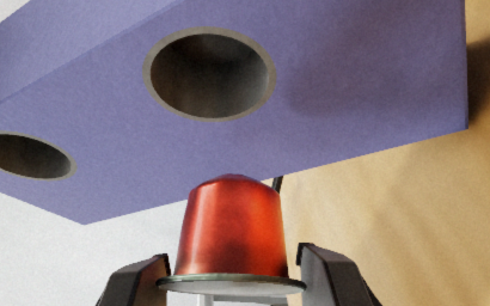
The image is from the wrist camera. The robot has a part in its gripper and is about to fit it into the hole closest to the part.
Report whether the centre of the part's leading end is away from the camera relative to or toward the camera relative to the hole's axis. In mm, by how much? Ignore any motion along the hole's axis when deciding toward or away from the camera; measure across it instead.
11 mm away
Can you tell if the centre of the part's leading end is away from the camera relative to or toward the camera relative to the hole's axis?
away
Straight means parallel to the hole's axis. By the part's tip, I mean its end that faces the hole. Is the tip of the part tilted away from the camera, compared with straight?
No
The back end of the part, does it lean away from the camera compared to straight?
Yes
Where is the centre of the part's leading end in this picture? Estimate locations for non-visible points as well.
(233, 181)
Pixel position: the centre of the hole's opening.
(209, 81)
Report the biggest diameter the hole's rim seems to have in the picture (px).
119
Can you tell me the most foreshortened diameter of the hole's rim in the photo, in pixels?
84
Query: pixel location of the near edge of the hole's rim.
(208, 33)
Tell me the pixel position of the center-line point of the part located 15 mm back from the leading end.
(232, 240)
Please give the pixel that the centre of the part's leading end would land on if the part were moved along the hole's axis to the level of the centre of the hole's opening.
(234, 111)
